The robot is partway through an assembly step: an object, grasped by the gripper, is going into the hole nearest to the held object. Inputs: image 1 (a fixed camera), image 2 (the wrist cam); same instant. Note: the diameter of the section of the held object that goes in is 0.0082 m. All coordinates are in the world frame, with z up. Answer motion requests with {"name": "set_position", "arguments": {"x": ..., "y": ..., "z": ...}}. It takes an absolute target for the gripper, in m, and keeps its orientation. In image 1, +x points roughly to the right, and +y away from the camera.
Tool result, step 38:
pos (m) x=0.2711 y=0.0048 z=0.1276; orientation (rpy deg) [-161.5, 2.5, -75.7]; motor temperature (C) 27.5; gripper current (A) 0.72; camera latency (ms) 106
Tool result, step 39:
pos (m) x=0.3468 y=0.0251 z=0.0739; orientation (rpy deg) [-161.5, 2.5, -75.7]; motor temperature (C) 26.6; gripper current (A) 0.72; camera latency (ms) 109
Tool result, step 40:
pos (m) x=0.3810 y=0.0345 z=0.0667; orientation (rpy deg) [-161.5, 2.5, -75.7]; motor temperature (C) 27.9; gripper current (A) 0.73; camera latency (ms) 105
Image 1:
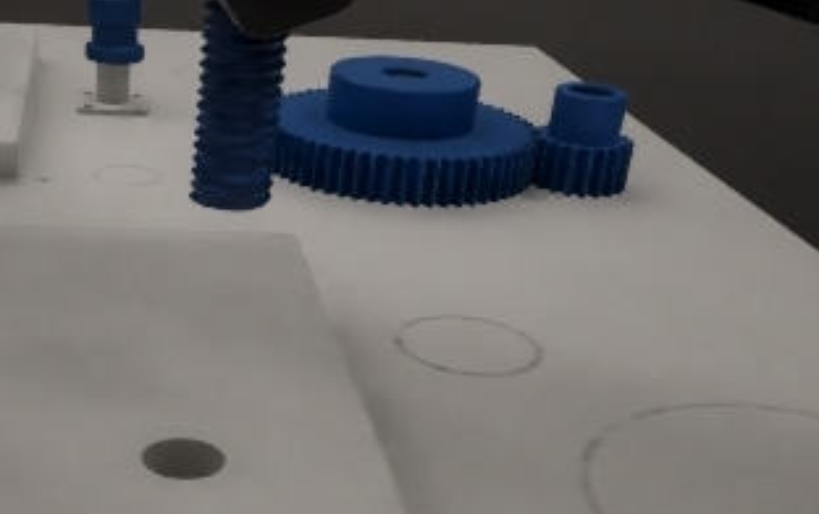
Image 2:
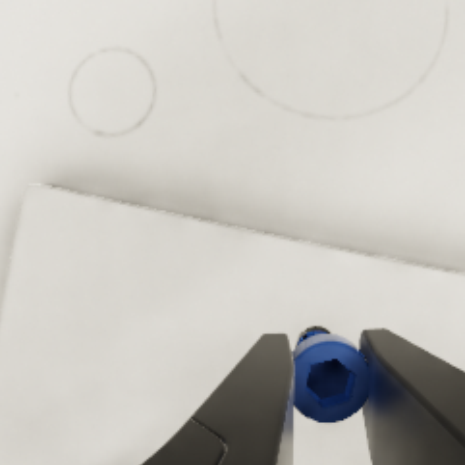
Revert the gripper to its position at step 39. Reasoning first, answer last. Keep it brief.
Now at x=0.3810 y=0.0345 z=0.0667
Move by x=-0.0342 y=-0.0094 z=0.0072
x: 0.3810 - 0.0342 = 0.3468
y: 0.0345 - 0.0094 = 0.0251
z: 0.0667 + 0.0072 = 0.0739
=> {"name": "set_position", "arguments": {"x": 0.3468, "y": 0.0251, "z": 0.0739}}
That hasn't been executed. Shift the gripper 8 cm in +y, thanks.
{"name": "set_position", "arguments": {"x": 0.3810, "y": 0.1145, "z": 0.0667}}
